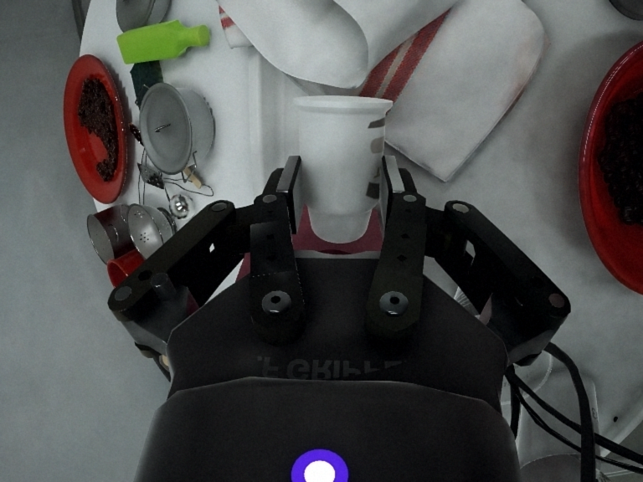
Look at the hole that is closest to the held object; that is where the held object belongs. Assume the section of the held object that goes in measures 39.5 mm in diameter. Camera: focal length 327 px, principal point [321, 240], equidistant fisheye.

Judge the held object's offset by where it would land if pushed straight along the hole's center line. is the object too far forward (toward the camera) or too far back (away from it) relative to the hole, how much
too far forward, 3.2 mm

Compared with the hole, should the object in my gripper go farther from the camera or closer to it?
It should go farther from the camera.

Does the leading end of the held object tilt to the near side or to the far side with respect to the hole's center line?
Near side

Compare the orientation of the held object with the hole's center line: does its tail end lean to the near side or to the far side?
Far side

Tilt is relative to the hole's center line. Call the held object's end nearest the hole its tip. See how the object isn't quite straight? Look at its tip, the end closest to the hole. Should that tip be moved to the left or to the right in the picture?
Left

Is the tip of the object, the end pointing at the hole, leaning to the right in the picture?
Yes

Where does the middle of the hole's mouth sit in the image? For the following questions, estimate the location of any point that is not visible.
[341, 272]

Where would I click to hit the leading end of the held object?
[338, 234]

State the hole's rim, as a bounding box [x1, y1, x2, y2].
[306, 249, 375, 298]

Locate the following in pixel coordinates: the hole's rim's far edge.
[347, 252]

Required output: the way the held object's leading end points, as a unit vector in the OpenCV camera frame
[-0.01, 0.88, 0.48]

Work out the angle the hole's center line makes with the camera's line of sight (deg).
52 degrees

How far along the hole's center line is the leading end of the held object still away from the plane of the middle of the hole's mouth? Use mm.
25.8 mm

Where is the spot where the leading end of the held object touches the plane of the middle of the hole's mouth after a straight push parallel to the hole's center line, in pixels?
[327, 270]
